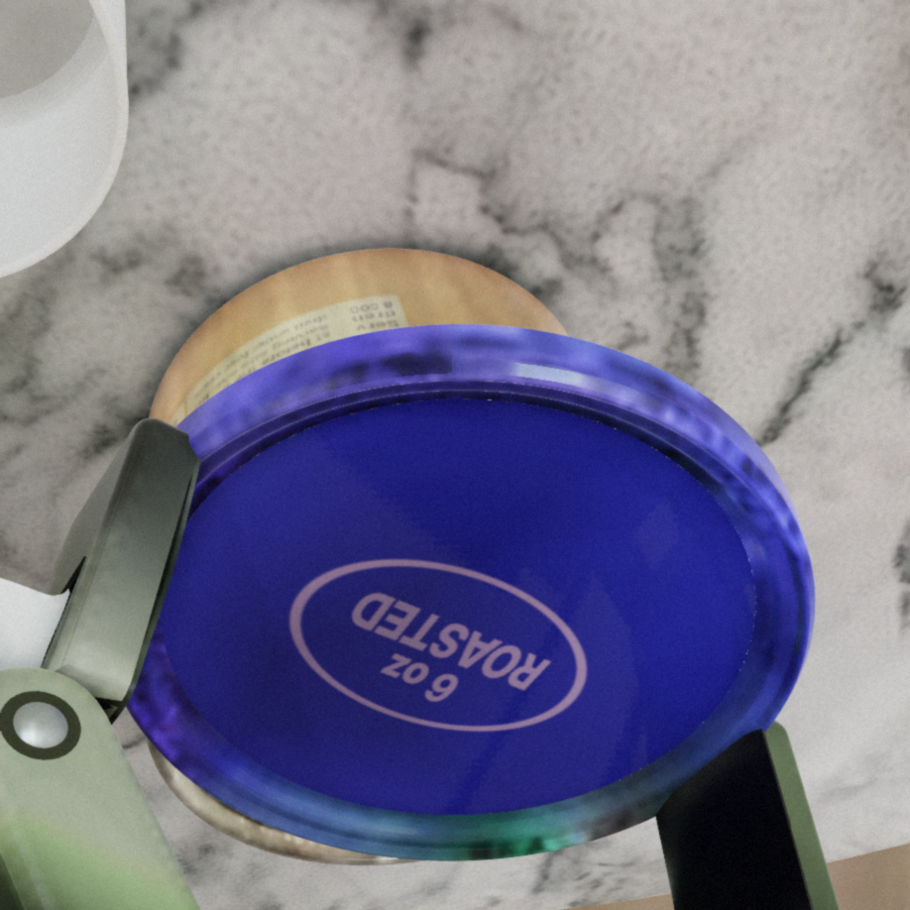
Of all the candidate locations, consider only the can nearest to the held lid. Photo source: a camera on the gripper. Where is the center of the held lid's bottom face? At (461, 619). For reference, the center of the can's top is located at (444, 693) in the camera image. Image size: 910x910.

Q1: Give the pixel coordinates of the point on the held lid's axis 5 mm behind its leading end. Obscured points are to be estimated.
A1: (461, 648)
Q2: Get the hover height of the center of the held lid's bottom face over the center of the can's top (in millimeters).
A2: 10.8 mm
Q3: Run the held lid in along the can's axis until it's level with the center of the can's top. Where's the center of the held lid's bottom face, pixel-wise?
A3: (443, 562)
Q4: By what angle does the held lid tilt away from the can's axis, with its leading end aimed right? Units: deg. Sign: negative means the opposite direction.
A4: 12
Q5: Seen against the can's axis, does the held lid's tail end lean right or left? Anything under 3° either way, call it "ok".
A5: left
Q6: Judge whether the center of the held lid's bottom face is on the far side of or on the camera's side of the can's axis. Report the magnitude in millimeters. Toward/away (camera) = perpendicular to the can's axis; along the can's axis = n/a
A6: camera's side, 25.8 mm
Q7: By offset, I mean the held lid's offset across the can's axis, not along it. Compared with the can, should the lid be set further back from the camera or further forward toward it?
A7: Further back
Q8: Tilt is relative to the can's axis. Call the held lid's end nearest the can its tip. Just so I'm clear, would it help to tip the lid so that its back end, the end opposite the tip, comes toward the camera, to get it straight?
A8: No
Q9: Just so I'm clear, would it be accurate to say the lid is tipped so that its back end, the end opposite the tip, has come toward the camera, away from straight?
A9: Yes
